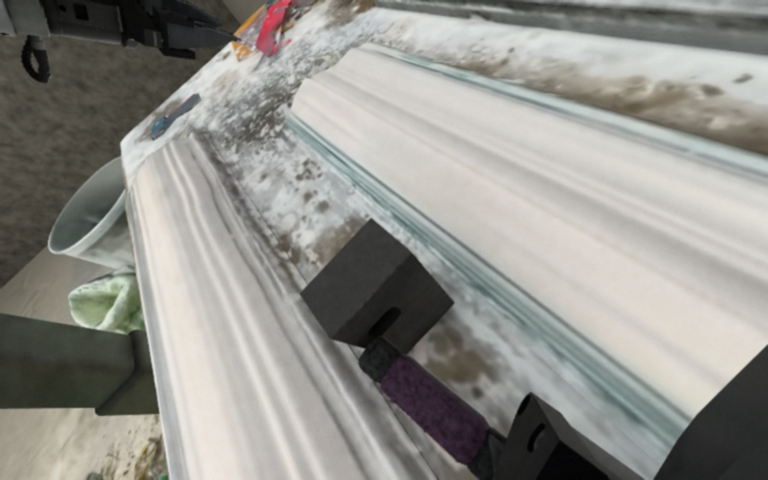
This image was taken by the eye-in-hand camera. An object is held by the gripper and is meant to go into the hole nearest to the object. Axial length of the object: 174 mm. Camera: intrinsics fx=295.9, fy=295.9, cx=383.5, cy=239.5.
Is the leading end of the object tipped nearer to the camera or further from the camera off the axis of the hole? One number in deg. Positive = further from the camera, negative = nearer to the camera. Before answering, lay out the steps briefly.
If it were straight, the object would be seen about 66° from end-on
It's seen about 74° from end-on
Its tail end leans 74 - 66 = 8° further from the camera, so its leading end points nearer to the camera
Answer: -8

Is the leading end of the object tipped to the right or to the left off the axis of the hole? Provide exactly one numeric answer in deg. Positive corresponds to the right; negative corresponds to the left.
-10

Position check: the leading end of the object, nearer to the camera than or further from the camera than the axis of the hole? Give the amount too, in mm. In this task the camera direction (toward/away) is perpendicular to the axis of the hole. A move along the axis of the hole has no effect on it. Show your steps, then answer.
Leading end at (367, 348), hole at (384, 323)
Gap along the axis ≈ 2.3 mm
Pushed straight in, it lands at (364, 344)
Its miss has a component of 2.6 px further from the camera
Scale that way ≈ 0.87 px/mm
Offset = 2.6 / 0.87 = 3.0 mm
Answer: 3.0 mm further
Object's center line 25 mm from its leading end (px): (407, 383)
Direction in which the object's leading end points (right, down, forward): [-0.76, -0.49, 0.44]
